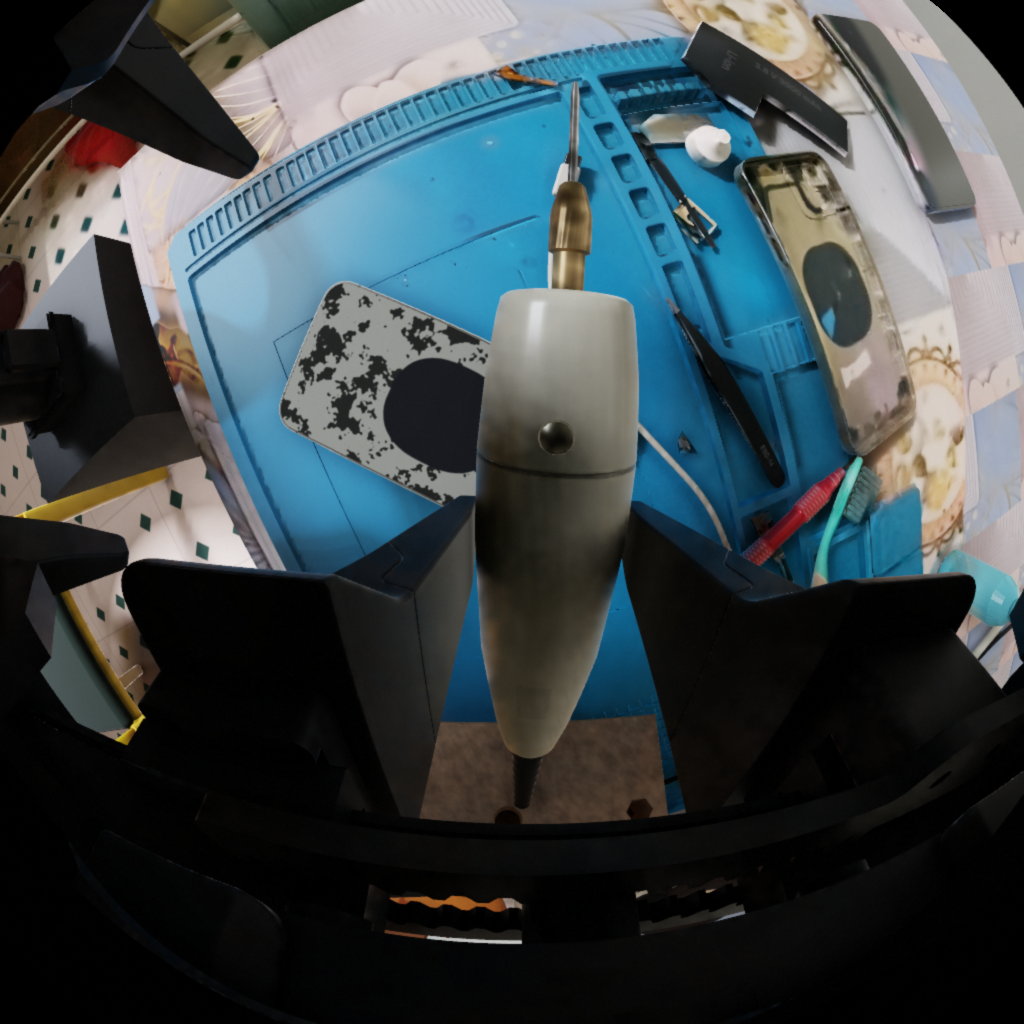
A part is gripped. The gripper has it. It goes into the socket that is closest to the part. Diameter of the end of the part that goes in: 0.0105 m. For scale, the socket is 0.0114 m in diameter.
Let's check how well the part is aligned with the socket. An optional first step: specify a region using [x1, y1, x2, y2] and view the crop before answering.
[450, 730, 580, 860]
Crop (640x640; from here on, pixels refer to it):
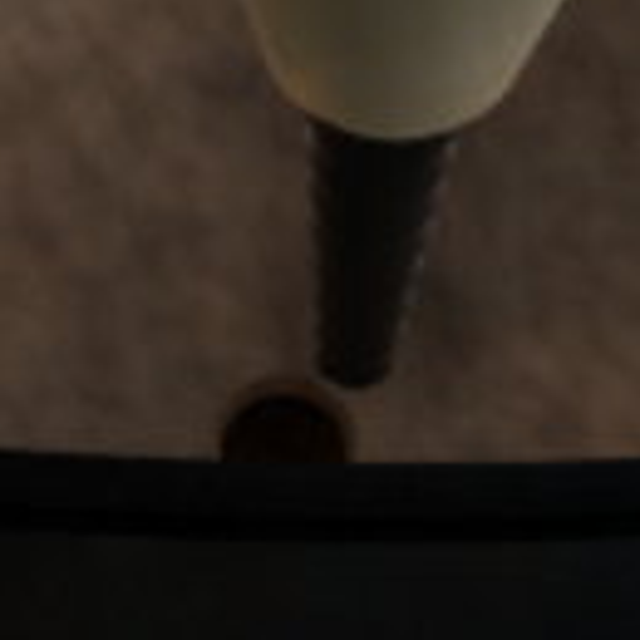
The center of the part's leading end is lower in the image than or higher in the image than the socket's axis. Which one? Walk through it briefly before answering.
Leading end at [354, 356], socket at [284, 441]
Gap along the axis ≈ 7.1 mm
Pushed straight in, it lands at [351, 361]
Its miss has a component of 79.8 px up in the image
Scale that way ≈ 11.61 px/mm
Offset = 79.8 / 11.61 = 6.9 mm
Answer: higher
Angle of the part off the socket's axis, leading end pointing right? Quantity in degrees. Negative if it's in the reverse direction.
-2
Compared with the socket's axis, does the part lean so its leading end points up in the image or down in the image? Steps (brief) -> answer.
Leading end at [354, 356]
30 mm back along its center line: [381, 135]
If it were straight, that would be at [369, 326]
The difference has a component of 196.6 px up in the image
At about 14.02 px/mm, that's 196.6 / 14.02 = 14.0 mm
Its tail end leans asin(14.0 / 30) = 28° that way, so its leading end points down in the image
Answer: down
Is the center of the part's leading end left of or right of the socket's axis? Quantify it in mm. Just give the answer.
5.3 mm right
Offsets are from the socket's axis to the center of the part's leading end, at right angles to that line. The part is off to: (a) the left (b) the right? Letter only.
b
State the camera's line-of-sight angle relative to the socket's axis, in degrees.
2
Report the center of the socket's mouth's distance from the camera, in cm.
19.3 cm
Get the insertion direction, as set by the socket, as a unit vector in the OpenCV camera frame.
[-0.01, 0.65, 0.76]
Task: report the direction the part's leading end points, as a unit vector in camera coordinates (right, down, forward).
[-0.05, 0.93, 0.37]
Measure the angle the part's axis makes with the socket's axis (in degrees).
28
